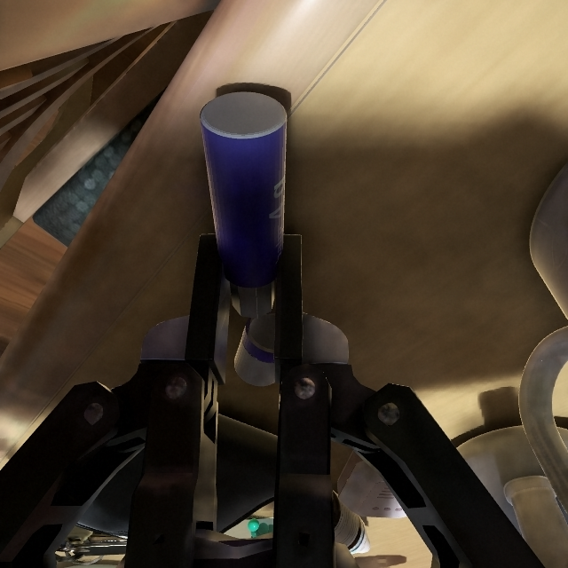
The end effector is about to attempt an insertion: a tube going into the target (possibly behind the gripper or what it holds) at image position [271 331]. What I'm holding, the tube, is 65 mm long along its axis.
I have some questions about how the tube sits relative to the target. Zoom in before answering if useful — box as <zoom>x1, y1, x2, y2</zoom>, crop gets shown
<zoom>130, 180, 370, 420</zoom>
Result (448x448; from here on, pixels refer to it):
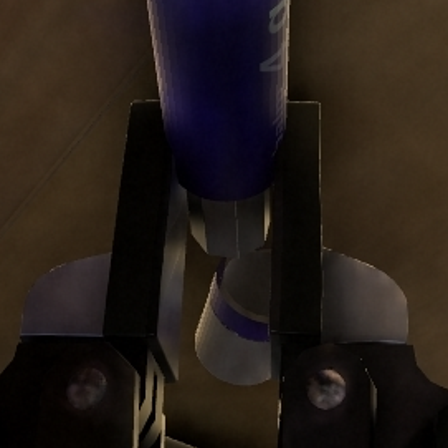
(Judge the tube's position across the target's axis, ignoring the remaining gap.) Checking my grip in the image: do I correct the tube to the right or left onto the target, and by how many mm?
Right, 9.0 mm
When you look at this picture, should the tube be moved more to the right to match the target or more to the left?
right
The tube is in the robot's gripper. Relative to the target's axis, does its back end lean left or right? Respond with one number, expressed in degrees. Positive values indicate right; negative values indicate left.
-12
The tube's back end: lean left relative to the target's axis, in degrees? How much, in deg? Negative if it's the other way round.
+12
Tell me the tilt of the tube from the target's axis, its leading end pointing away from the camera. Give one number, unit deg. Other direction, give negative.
+11
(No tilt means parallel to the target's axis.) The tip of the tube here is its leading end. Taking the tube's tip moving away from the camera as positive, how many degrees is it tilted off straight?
11°
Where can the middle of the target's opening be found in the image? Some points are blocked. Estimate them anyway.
[264, 283]
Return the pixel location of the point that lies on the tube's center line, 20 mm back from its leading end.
[227, 147]
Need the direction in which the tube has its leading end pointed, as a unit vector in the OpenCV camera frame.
[-0.03, 0.63, 0.77]
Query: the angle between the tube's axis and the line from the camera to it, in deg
37
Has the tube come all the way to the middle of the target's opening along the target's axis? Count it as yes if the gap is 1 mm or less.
no
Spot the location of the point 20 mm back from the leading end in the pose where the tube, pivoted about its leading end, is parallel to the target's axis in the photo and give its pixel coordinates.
[260, 139]
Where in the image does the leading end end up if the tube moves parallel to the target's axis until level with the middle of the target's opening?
[217, 264]
